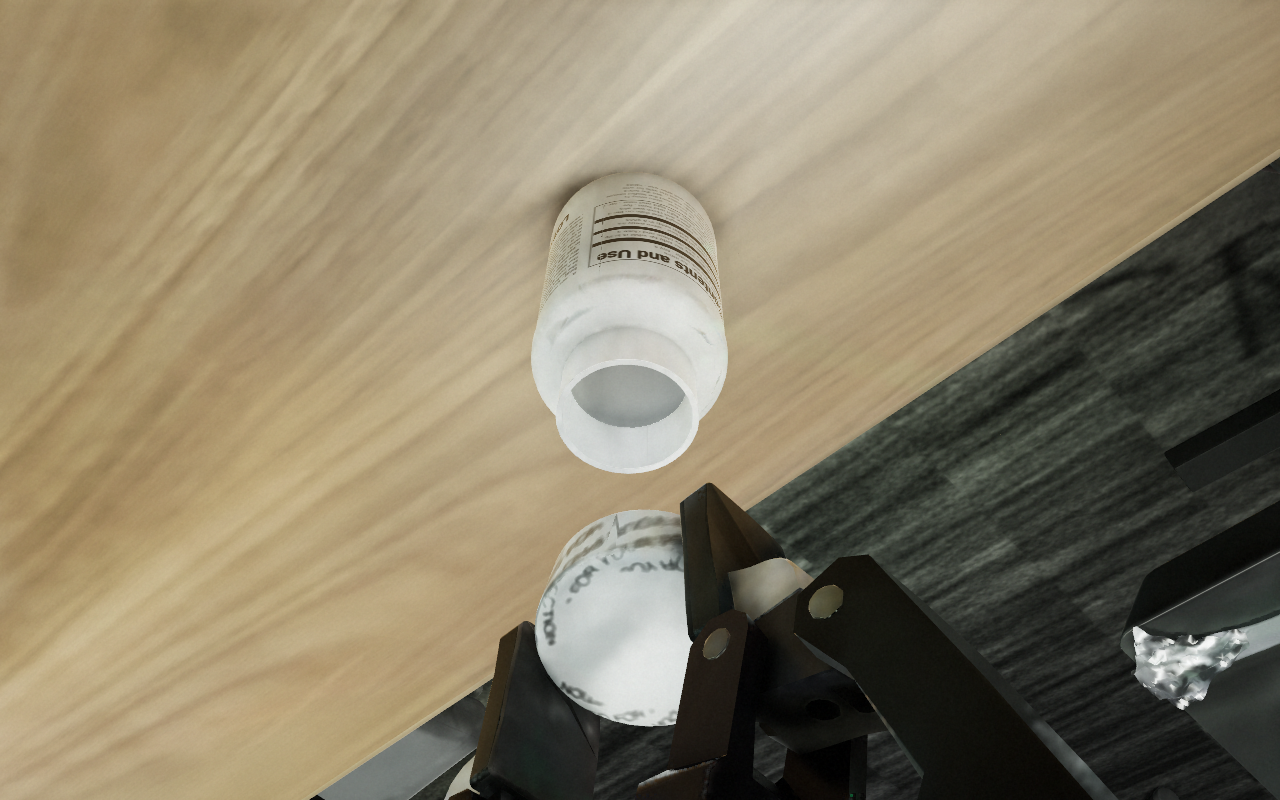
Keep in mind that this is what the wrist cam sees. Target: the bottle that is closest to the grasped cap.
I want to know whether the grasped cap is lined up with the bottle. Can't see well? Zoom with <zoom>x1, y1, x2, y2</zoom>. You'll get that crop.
<zoom>400, 250, 860, 710</zoom>
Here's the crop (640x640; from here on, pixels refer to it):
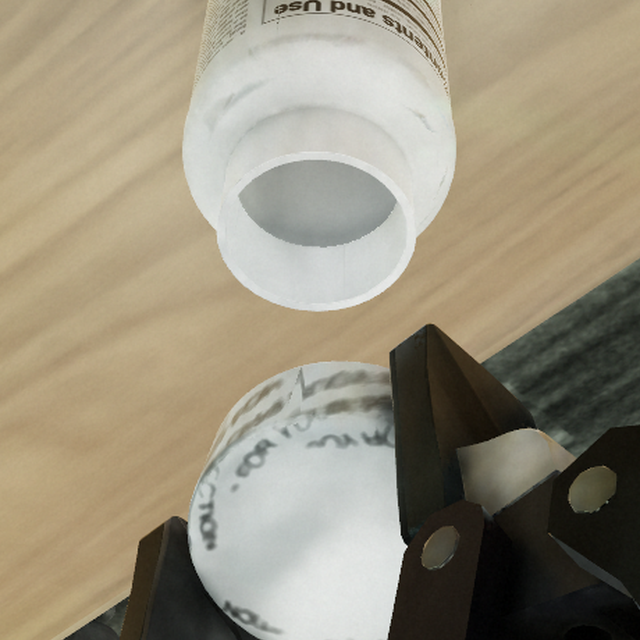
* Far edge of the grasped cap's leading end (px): [344, 586]
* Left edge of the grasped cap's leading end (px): [212, 465]
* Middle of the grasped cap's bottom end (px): [349, 475]

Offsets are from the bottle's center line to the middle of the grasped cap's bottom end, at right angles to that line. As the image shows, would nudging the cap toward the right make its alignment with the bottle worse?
Yes

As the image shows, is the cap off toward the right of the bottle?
Yes
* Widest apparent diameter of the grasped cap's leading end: 277 px
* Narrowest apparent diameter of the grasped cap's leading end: 227 px
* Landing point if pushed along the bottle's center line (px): [349, 310]

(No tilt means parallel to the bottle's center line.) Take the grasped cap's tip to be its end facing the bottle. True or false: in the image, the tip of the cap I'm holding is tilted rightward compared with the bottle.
True

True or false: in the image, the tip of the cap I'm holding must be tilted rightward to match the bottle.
False
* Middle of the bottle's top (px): [316, 235]

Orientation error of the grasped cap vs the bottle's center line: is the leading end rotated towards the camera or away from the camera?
Away
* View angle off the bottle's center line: 37°
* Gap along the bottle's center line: 36.0 mm

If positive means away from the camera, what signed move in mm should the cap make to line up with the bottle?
-15.1 mm
